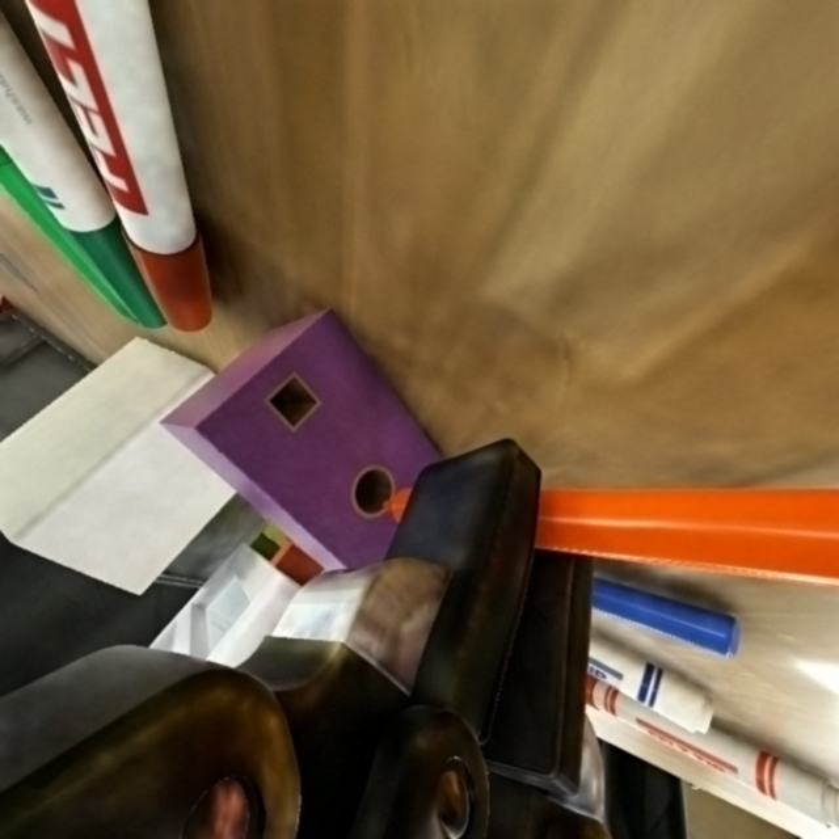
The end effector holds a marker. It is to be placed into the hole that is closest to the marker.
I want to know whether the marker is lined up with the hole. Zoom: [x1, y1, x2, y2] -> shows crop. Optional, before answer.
[320, 430, 460, 570]
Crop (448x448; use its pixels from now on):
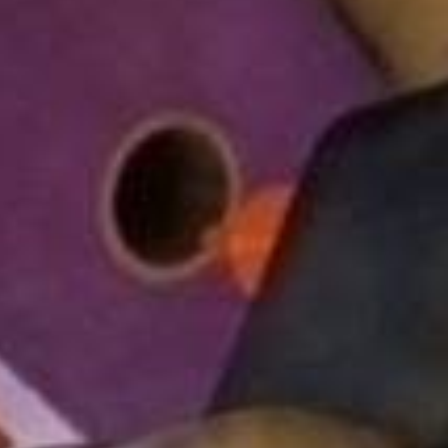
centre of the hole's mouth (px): (173, 196)
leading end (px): (209, 239)
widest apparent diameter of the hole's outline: 142 px
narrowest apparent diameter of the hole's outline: 113 px
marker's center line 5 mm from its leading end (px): (244, 241)
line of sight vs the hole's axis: 36°
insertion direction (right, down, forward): [-0.66, -0.02, 0.75]
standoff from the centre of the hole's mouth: 2.3 mm
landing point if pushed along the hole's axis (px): (192, 234)
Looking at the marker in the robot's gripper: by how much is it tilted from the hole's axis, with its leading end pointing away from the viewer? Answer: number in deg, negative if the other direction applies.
7
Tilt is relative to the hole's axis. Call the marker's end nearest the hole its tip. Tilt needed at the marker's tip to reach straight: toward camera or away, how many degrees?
Toward, 7°
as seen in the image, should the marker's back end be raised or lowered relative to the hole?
it should be lowered.
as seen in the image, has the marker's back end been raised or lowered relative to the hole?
it's been raised.
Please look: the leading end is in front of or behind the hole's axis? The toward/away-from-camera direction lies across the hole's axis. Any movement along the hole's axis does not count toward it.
behind
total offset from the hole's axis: 3.8 mm
